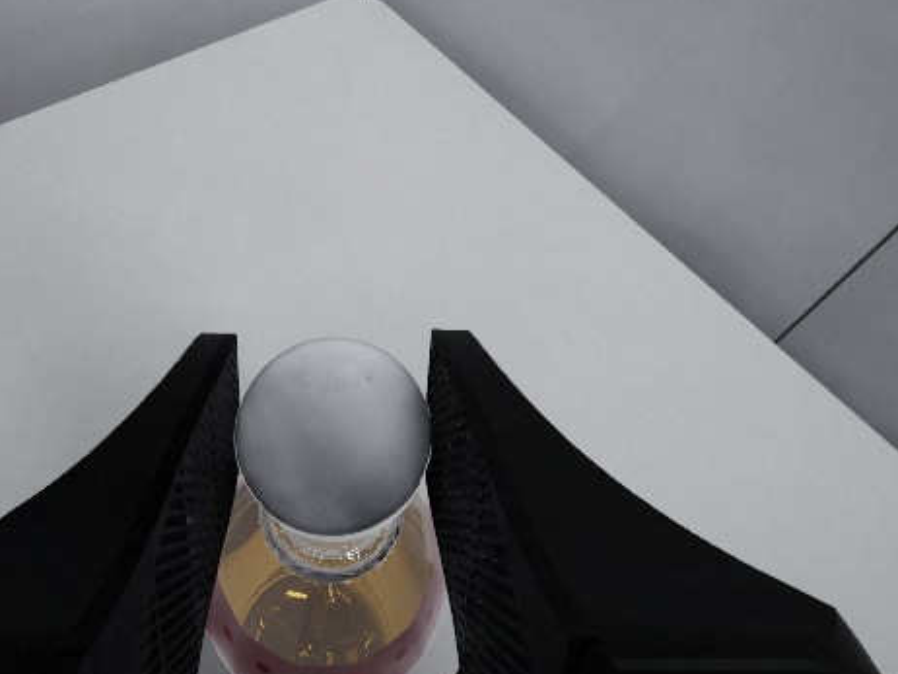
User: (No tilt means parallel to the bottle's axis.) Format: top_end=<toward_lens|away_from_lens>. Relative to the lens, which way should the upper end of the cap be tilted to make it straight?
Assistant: top_end=away_from_lens

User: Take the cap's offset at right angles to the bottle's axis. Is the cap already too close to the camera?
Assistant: Yes

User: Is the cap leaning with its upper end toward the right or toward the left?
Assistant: Its upper end is leaning toward the left.

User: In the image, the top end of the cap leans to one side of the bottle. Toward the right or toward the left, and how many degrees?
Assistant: Toward the left, 3°

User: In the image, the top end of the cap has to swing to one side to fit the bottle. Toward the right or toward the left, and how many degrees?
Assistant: Toward the right, 3°

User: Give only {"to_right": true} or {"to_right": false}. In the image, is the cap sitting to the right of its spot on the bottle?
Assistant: {"to_right": false}
